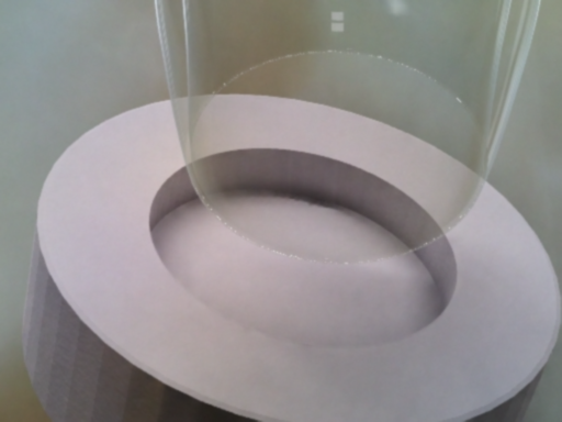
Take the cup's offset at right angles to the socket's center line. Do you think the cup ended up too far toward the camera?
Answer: Yes
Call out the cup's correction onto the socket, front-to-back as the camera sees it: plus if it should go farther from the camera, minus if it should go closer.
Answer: +8.0 mm
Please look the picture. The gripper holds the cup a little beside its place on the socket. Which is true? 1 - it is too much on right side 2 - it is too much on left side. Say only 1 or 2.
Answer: 1
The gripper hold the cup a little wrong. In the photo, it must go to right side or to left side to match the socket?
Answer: Left side
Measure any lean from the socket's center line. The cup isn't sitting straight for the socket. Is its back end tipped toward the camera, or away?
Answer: Toward
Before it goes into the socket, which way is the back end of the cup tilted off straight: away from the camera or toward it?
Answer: The back end is tilted 13° toward the camera.
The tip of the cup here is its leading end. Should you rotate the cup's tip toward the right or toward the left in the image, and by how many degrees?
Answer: Toward the left, 9°
